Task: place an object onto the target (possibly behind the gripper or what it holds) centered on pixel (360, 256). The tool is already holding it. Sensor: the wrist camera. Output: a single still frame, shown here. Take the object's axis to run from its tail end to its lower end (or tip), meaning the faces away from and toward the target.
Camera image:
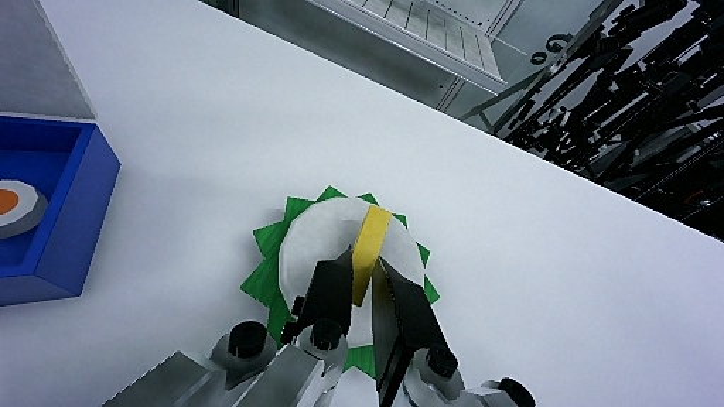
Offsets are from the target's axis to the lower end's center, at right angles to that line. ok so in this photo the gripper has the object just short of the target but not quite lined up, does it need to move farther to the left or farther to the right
farther to the right
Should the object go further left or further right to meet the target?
right
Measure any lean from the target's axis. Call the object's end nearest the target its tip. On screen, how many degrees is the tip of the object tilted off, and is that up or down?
11°, up
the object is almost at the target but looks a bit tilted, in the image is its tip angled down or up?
its tip is angled up.
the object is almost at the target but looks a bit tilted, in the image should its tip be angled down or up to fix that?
its tip should be angled down.
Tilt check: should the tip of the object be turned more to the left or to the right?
left
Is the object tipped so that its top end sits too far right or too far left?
left
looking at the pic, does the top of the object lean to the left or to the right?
left
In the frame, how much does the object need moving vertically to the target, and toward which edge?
3.2 mm, toward the top edge
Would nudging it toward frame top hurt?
No
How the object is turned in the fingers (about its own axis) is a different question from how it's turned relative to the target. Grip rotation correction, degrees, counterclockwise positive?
+8°
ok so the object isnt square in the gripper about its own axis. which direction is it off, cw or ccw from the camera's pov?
cw
